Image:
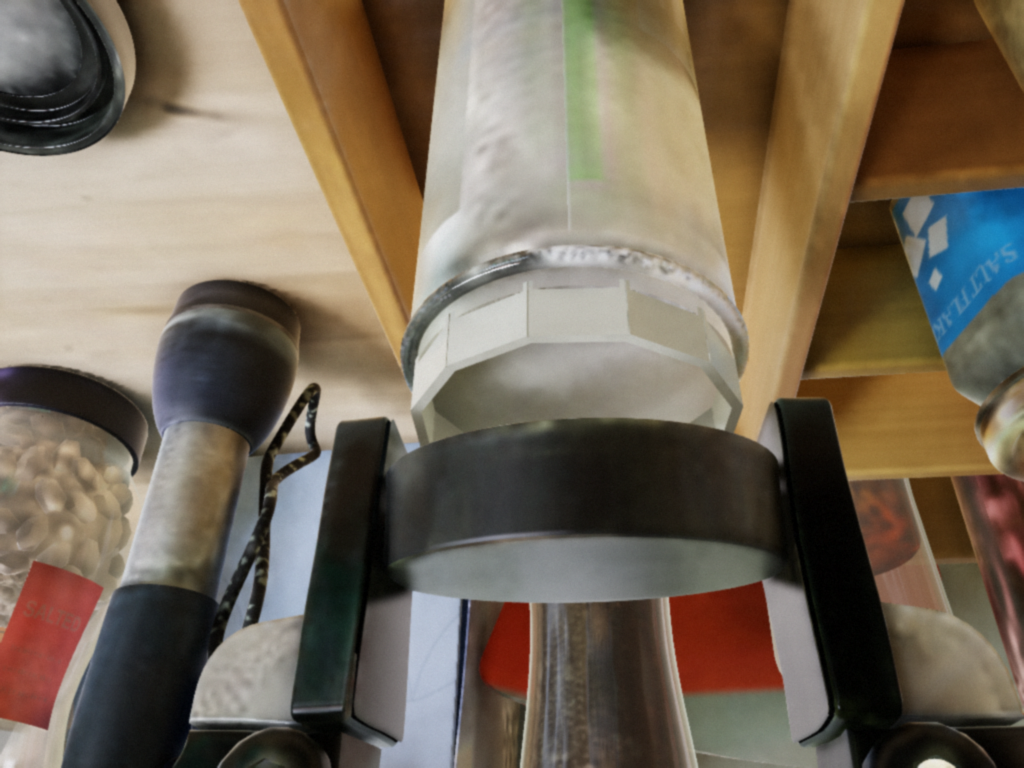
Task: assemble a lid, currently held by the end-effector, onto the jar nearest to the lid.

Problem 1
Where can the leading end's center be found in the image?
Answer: (579, 482)
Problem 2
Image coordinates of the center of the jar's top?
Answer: (574, 431)
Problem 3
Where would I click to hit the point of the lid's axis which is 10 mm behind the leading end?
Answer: (582, 559)
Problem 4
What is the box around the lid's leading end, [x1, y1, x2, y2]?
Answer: [386, 416, 778, 525]
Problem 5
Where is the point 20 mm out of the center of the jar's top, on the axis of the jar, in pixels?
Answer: (579, 574)
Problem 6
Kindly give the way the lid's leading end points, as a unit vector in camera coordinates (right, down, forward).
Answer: [-0.02, -0.92, 0.38]
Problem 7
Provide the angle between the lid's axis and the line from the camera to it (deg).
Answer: 75 deg
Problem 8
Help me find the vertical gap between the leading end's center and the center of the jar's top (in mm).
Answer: 7.3 mm
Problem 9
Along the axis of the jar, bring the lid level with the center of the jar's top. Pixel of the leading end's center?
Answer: (577, 434)
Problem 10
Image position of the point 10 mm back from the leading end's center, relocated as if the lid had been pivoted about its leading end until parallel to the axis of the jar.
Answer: (581, 555)
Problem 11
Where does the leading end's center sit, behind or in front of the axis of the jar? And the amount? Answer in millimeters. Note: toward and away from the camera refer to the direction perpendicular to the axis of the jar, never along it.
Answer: behind, 0.7 mm
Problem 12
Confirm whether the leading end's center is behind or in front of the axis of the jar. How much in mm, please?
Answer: behind, 0.7 mm
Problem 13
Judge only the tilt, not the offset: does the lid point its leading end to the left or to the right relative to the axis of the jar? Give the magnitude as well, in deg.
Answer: left, 1 deg
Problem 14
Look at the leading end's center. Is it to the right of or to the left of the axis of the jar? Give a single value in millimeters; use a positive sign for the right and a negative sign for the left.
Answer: +0.4
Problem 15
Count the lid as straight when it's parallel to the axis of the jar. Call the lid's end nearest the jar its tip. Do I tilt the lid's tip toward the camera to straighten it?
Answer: No.
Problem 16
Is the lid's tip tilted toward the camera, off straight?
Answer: Yes.
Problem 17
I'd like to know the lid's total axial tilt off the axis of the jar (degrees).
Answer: 12 deg
